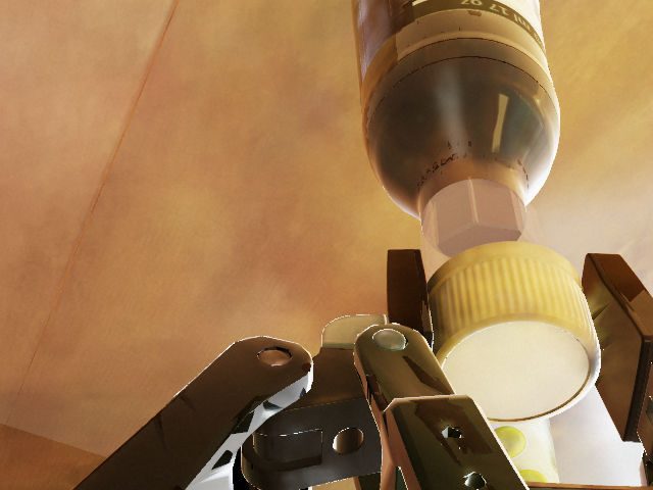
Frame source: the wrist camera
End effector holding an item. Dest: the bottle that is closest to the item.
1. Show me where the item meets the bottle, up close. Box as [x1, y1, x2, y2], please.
[370, 130, 640, 400]
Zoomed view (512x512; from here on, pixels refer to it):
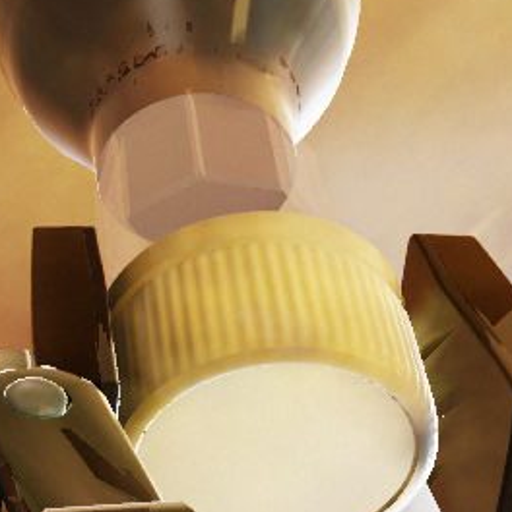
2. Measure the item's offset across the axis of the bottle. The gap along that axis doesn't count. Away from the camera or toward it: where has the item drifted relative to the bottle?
Toward it
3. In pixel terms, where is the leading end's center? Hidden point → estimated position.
[247, 328]
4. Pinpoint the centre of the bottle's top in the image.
[214, 261]
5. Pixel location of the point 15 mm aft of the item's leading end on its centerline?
[267, 430]
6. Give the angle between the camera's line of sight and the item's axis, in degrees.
45
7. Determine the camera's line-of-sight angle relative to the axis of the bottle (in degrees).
43
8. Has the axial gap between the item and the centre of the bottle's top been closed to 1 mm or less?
No
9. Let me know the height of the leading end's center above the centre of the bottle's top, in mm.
15.4
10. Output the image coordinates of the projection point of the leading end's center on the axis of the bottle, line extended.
[229, 353]
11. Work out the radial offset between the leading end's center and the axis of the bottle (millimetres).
4.3
